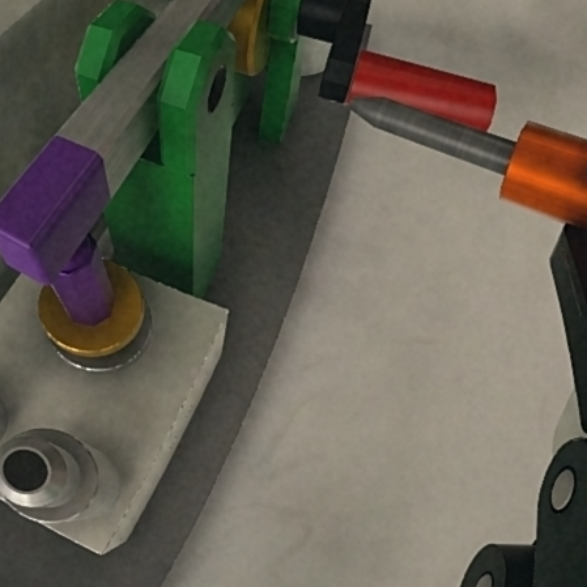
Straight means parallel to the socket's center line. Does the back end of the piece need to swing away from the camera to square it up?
Yes
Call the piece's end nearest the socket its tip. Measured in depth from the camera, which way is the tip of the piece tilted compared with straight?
Away from the camera
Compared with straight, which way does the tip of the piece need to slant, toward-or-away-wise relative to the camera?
Toward the camera
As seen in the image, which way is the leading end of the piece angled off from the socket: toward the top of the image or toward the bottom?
top
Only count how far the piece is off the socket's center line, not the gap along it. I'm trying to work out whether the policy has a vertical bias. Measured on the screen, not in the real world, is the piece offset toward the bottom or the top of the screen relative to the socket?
Top
